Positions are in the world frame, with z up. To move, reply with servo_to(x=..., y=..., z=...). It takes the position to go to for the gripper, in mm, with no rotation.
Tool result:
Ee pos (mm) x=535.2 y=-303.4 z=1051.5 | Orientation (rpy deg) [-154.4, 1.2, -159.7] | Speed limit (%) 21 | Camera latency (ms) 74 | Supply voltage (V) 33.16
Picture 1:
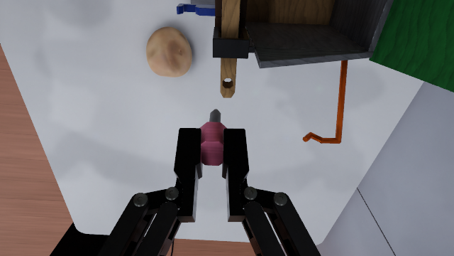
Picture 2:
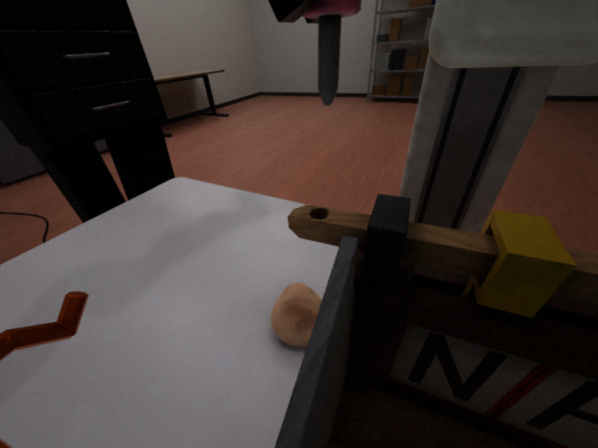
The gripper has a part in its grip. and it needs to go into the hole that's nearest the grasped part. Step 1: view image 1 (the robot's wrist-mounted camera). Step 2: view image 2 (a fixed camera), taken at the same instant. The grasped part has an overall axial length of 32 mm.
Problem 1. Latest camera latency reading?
74 ms
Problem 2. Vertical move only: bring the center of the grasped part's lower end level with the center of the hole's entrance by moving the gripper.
servo_to(x=535.2, y=-303.4, z=1019.3)
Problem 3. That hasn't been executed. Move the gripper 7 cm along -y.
servo_to(x=535.2, y=-373.4, z=1051.5)
